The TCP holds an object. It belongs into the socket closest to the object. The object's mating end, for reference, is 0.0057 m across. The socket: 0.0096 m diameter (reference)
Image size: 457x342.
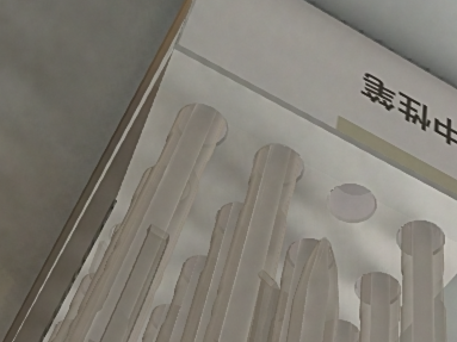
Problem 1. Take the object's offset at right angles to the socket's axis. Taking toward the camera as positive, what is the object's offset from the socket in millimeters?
-3.4 mm
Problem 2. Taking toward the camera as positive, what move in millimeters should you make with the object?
3.4 mm
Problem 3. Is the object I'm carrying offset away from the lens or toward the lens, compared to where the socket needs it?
It's offset away from the lens.
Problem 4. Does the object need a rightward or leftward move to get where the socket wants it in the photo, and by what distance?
Rightward, 4.4 mm
